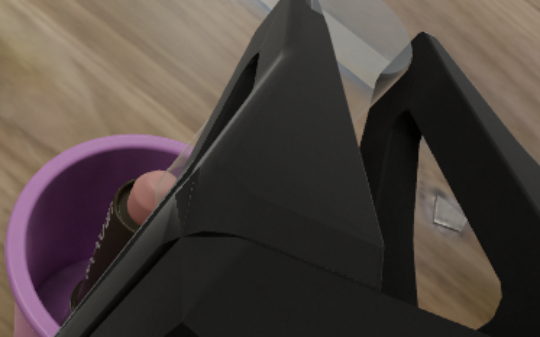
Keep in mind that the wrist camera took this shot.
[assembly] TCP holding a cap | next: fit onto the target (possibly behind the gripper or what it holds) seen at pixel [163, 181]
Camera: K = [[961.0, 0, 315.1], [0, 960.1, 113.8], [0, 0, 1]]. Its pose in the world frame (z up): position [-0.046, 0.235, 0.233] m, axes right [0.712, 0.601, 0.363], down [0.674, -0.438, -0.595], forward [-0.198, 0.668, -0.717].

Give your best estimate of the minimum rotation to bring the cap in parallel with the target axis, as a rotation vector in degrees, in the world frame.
[6, -8, 0]
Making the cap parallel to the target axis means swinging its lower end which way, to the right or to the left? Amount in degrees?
Right, 9 deg
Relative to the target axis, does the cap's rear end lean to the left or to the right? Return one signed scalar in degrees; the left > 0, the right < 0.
-9
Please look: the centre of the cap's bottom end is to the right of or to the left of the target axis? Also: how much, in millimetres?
Right, 9 mm
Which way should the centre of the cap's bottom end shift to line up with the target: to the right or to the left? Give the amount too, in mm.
Left, 9 mm
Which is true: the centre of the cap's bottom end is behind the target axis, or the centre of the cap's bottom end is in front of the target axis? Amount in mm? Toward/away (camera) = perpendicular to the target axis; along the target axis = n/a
In front, 3 mm
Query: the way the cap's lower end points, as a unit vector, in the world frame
[-0.14, -0.10, -0.99]
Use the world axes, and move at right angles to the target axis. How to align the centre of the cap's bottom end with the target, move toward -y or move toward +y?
-y
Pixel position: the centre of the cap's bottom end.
[202, 206]
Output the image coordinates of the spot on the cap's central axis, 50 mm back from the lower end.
[335, 61]
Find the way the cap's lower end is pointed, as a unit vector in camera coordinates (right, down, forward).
[-0.51, 0.54, 0.67]
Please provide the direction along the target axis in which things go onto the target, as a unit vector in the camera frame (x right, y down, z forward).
[-0.36, 0.60, 0.72]
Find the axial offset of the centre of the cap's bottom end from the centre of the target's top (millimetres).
2 mm
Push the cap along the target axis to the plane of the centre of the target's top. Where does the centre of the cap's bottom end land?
[199, 211]
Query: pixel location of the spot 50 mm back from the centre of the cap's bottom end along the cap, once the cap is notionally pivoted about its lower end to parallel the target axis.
[289, 43]
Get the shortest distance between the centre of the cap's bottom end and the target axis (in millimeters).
10 mm
